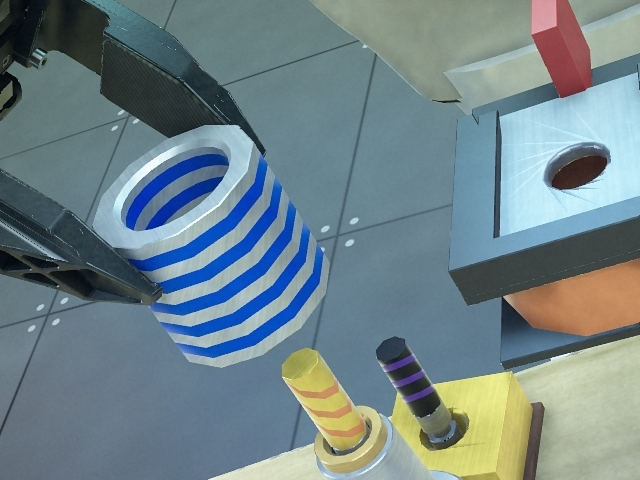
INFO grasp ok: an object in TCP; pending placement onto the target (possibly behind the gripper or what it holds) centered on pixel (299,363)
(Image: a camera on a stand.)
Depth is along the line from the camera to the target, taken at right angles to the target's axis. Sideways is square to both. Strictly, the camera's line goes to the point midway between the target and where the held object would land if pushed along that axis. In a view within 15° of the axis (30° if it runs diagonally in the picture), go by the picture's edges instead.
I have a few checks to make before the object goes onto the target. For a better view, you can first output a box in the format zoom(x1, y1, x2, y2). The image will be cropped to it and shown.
zoom(150, 180, 410, 440)
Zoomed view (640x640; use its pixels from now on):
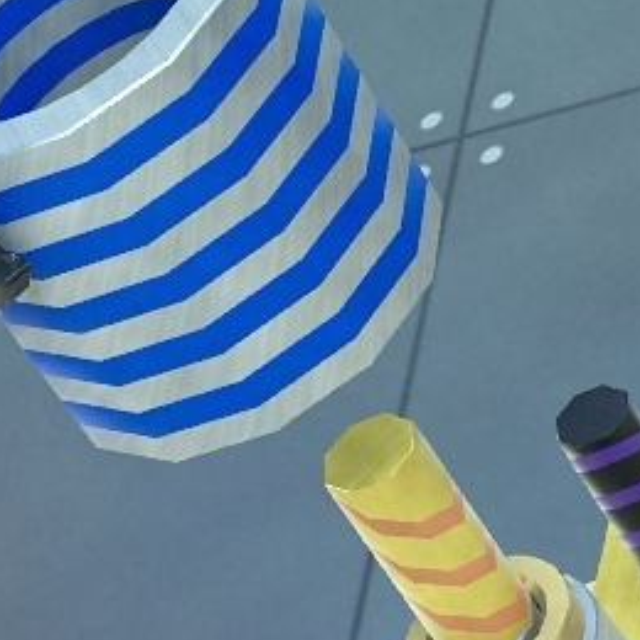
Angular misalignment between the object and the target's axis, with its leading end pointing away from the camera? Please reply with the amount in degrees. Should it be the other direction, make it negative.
-1
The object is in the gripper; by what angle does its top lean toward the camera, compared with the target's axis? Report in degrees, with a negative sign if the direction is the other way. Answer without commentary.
-1
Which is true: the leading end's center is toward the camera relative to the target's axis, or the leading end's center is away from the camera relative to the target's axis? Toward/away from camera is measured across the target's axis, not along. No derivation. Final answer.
away
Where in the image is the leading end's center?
[253, 302]
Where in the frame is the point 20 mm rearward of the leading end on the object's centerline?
[165, 173]
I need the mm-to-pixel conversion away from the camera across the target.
5.4
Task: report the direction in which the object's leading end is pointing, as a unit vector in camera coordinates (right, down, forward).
[0.45, 0.71, 0.54]
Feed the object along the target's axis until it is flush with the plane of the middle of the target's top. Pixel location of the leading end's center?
[348, 439]
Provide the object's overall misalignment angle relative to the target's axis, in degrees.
1 degree
